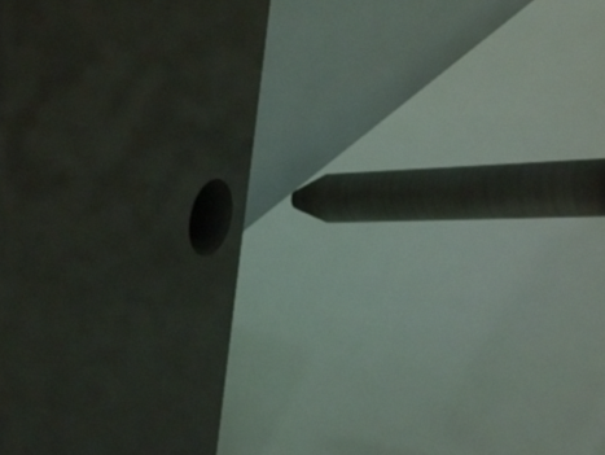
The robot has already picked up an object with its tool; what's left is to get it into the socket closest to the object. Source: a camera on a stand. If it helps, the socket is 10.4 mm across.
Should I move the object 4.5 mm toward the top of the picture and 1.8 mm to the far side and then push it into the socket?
Not yet. That move goes the wrong way. Tilt the object's rear end 12° toward the bottom of the picture and 6° to the far side, pivoting on its leading end. Move the object 4.5 mm toward the bottom of the picture and 1.8 mm to the far side. Then push it straight in.
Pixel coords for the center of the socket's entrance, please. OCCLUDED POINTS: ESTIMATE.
x=211, y=217
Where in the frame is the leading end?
x=293, y=199
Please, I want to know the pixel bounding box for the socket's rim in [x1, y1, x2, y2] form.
[188, 178, 232, 256]
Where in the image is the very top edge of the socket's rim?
x=219, y=179
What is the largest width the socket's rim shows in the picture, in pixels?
79
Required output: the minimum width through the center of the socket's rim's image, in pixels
41
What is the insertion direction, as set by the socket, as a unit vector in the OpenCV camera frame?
[-0.87, -0.23, 0.44]
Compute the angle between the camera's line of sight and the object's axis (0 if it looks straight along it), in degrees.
58
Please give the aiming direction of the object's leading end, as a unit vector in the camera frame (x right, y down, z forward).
[-0.84, -0.02, 0.54]
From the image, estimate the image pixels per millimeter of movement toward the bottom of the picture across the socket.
7.6
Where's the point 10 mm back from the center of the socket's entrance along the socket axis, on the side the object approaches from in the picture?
x=277, y=233
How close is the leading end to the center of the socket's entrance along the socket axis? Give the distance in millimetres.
12.2 mm
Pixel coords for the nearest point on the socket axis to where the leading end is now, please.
x=292, y=236
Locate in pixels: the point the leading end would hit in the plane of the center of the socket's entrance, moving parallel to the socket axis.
x=211, y=182
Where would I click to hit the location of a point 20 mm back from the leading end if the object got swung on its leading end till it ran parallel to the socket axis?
x=446, y=232
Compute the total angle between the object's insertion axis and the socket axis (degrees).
14
